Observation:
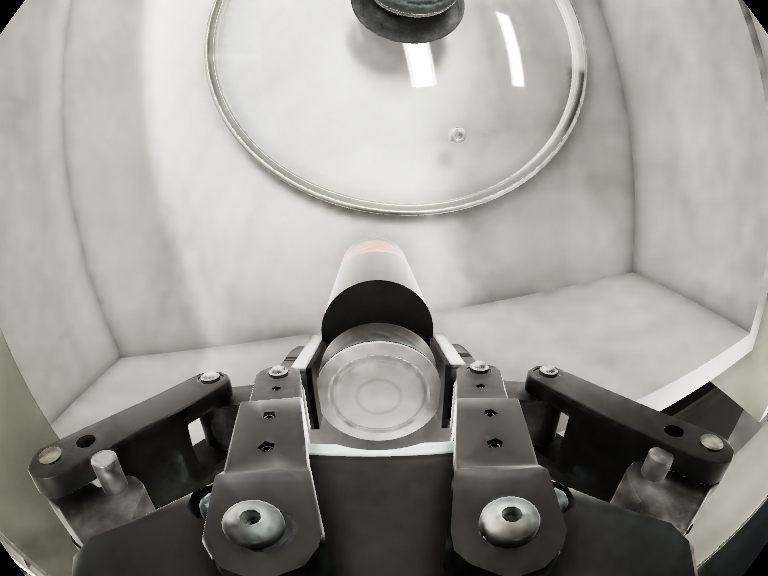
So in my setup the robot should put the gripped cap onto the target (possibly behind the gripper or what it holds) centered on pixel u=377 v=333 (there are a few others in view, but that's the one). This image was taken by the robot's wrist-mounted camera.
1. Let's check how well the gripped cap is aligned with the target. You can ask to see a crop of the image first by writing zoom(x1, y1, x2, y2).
zoom(260, 260, 490, 490)
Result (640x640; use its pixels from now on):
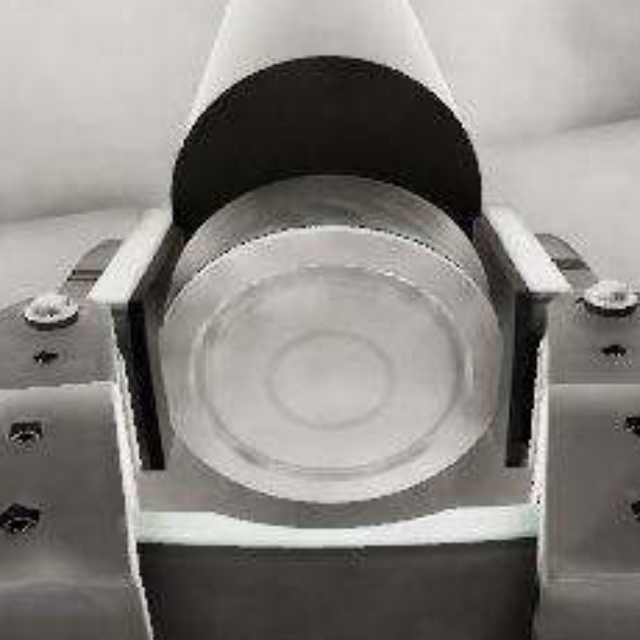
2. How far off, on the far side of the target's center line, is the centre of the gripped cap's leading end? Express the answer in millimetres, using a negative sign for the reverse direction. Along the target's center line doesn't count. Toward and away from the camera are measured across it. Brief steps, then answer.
Leading end at (329, 318), target at (327, 205)
Gap along the axis ≈ 8.5 mm
Pushed straight on, it lands at (327, 282)
Its miss has a component of 76.7 px away from the camera
Scale that way ≈ 6.63 px/mm
Offset = 76.7 / 6.63 = 11.6 mm
Final answer: 11.6
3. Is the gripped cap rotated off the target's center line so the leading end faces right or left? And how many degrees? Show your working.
Leading end at (329, 318)
10 mm back along its center line: (330, 367)
If it were straight, that would be at (331, 367)
The difference has a component of 1.0 px left
At about 8.7 px/mm, that's 1.0 / 8.7 = 0.1 mm
Its rear end leans asin(0.1 / 10) = 1° that way, so its leading end points right
Final answer: 1 degree right
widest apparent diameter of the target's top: 314 px
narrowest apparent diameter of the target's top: 277 px
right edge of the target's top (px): (484, 197)
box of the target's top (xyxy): [170, 55, 483, 333]
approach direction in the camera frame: [-0.04, -0.33, 0.94]
